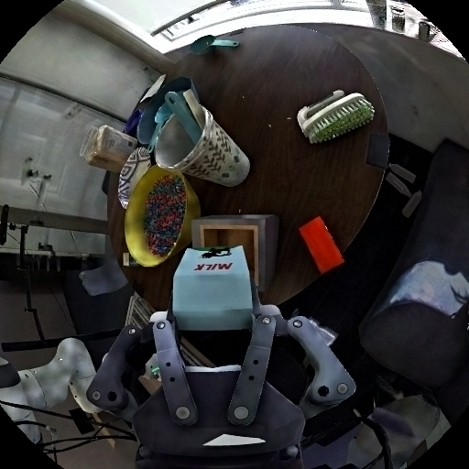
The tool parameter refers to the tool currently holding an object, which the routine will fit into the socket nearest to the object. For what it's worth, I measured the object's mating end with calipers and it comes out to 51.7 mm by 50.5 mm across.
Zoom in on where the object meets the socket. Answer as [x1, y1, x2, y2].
[120, 180, 280, 340]
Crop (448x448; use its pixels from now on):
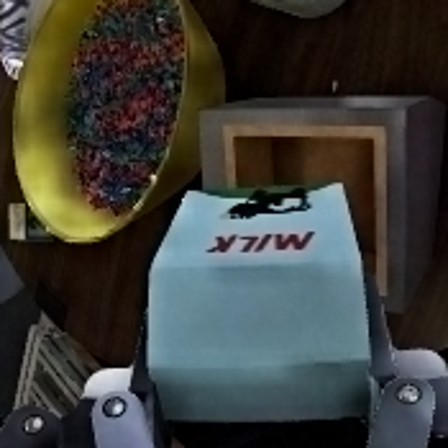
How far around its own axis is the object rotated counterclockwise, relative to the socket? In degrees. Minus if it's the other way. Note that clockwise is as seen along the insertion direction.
-0.7
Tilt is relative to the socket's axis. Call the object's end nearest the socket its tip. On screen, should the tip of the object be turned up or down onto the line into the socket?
down
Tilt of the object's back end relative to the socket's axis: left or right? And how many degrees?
right, 23.2 deg
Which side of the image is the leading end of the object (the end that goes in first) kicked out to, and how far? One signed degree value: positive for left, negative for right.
23.2°
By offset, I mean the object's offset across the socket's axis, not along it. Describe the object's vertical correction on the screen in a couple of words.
Move it up
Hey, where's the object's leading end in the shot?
[269, 255]
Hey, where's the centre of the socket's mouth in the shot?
[303, 209]
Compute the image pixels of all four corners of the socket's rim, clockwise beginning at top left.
[233, 135], [374, 137], [376, 285], [242, 270]
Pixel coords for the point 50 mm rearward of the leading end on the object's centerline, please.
[264, 341]
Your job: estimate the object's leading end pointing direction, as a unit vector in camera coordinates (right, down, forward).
[-0.05, -0.28, 0.96]
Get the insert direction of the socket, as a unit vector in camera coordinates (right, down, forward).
[0.35, -0.16, 0.92]
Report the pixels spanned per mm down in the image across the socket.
2.5
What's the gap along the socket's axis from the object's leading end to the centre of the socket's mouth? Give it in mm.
29.8 mm
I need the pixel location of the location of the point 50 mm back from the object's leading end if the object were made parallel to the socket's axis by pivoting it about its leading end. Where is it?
[190, 315]
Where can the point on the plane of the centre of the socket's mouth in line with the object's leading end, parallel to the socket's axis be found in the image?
[302, 230]
